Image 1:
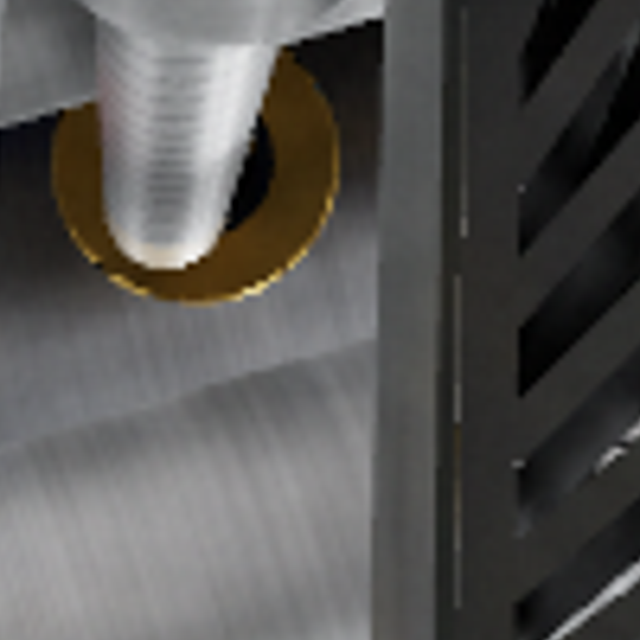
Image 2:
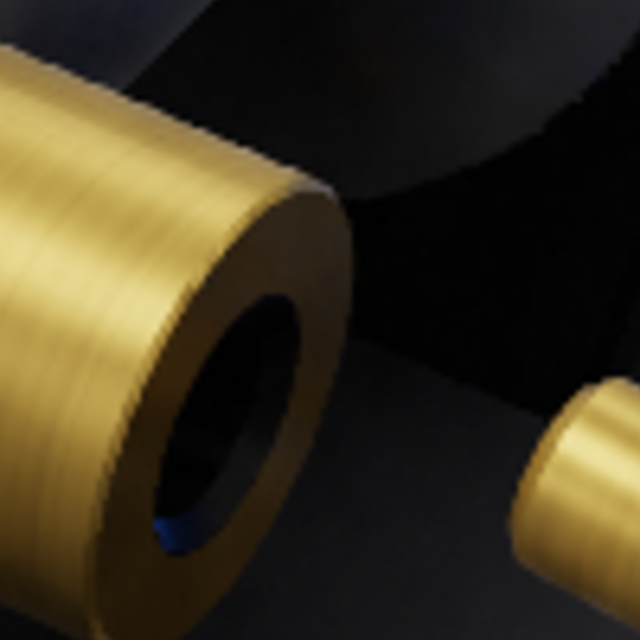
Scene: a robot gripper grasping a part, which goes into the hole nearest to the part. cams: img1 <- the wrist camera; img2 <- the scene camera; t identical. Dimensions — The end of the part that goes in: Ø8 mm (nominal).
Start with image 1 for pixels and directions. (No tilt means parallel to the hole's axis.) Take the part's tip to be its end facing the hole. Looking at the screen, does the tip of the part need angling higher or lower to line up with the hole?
Higher
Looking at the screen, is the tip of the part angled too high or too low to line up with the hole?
Too low
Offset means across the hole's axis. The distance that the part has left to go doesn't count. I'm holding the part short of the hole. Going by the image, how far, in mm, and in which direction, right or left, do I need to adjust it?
2 mm, right
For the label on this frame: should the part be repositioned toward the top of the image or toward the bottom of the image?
Top
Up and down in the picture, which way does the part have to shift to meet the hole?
Up
